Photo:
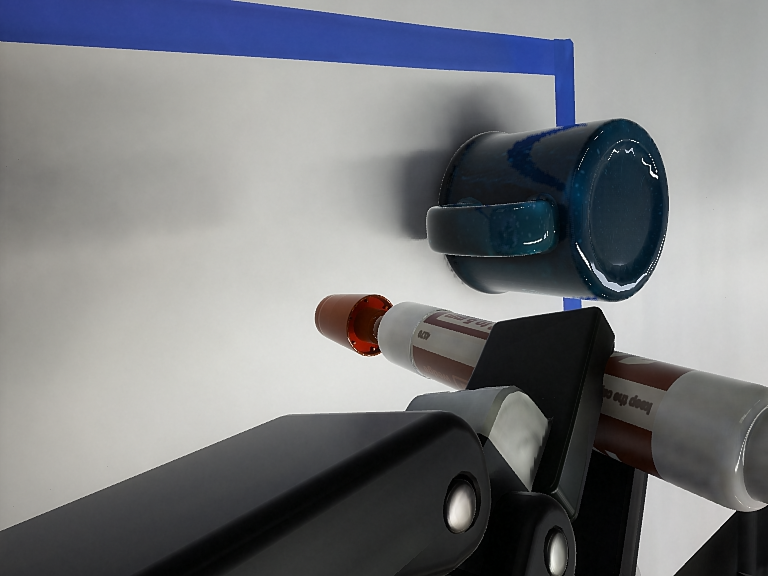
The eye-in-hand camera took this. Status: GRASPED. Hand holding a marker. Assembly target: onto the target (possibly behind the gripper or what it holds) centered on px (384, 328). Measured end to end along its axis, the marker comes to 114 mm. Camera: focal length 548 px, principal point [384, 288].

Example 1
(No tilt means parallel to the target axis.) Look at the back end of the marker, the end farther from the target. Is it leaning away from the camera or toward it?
Toward it
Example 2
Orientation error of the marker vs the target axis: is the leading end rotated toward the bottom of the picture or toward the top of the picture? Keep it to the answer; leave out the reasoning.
Up
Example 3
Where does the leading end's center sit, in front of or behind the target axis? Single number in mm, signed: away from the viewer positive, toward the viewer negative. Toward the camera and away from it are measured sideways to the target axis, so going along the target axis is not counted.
-0.3
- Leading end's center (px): [405, 333]
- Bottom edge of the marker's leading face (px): [397, 364]
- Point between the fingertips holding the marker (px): [575, 366]
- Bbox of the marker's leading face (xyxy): [376, 301, 432, 365]
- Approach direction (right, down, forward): [-0.60, -0.08, 0.79]
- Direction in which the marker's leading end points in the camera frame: [-0.49, -0.10, 0.87]
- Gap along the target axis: 10.3 mm
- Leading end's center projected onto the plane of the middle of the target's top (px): [383, 328]
